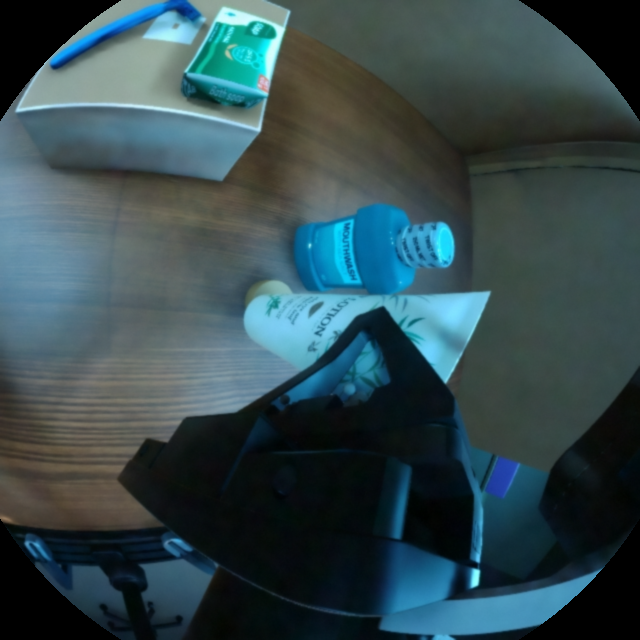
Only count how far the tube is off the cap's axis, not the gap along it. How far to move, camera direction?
7.8 mm away from the camera.
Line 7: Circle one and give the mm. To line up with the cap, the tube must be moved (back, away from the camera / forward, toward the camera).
Back, away from the camera, 7.8 mm
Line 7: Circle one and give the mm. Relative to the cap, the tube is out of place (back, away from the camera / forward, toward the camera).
Forward, toward the camera, 7.8 mm
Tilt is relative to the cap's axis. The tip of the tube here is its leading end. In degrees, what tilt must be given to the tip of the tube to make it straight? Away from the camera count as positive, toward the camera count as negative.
-3.9°
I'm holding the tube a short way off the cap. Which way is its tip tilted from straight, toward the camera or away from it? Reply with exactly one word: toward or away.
away
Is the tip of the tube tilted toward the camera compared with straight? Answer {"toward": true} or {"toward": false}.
{"toward": false}
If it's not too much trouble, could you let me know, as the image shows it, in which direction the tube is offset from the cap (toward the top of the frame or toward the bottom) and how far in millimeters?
Toward the bottom of the frame, 16.3 mm
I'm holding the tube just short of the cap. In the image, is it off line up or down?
down
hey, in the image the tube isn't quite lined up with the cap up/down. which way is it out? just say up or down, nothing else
down
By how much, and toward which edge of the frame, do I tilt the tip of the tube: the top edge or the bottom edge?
1.5° toward the top edge
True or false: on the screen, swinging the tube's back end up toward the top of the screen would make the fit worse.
True
